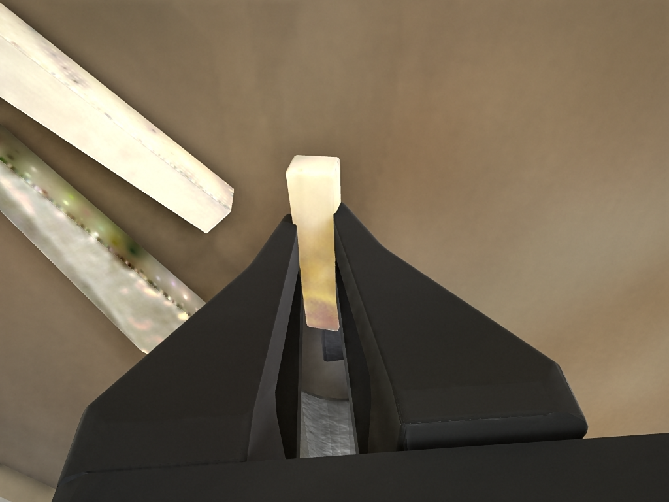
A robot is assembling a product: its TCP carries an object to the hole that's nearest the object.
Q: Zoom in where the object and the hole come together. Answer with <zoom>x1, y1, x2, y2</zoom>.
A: <zoom>210, 190, 440, 420</zoom>
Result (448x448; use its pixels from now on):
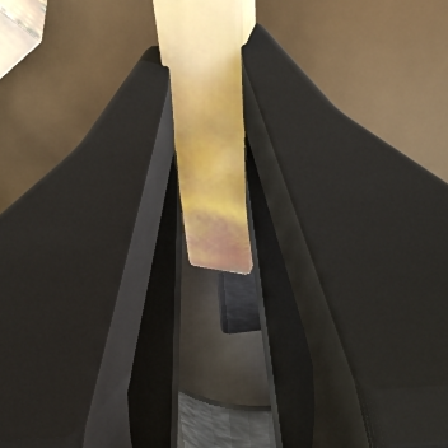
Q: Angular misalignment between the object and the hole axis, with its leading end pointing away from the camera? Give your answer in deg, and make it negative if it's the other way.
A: -1
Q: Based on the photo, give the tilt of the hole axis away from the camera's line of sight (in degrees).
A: 44 degrees
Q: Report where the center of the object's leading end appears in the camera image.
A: (226, 252)
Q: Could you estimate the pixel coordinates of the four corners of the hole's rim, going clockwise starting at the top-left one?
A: (215, 271), (298, 263), (311, 325), (221, 334)
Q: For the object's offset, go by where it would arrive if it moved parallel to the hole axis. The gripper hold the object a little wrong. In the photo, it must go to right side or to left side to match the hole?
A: Right side
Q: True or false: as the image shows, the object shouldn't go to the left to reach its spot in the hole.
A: True
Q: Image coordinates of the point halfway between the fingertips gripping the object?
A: (205, 71)
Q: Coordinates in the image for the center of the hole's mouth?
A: (261, 297)
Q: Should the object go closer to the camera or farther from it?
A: Farther
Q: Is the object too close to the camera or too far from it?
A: Too close
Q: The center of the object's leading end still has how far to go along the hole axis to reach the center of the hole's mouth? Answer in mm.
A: 12.8 mm
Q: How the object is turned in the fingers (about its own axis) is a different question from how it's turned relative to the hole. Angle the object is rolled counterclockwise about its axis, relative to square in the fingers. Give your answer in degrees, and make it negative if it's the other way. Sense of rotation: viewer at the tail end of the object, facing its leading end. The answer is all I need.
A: -11
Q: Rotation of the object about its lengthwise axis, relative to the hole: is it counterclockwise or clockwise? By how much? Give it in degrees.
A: clockwise, 13 degrees
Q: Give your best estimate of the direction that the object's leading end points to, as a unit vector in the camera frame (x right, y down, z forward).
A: [0.04, 0.84, 0.55]
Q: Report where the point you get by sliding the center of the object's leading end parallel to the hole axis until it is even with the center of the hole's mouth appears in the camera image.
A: (231, 314)
